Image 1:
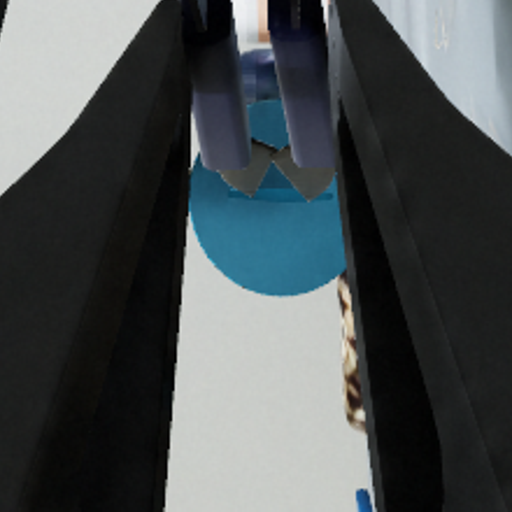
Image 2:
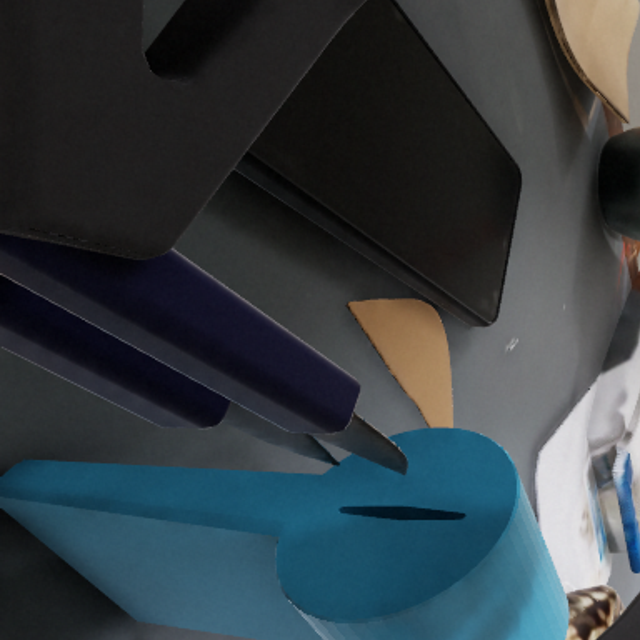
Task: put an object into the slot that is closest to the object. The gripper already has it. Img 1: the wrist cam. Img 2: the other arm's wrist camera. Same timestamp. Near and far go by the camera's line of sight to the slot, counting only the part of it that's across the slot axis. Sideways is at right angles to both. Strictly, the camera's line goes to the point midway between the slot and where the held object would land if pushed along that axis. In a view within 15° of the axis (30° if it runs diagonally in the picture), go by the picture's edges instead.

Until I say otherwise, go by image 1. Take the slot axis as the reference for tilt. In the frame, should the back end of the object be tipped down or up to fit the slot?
down
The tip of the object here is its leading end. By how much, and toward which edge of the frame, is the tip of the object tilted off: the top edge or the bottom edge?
20° toward the bottom edge
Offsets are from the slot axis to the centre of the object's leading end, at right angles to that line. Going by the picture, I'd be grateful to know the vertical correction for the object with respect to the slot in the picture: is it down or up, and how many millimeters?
Down, 0.7 mm
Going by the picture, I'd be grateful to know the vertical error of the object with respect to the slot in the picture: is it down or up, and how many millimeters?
Up, 0.7 mm
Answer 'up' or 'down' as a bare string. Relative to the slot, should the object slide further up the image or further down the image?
down
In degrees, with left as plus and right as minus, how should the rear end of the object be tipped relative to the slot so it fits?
-3°
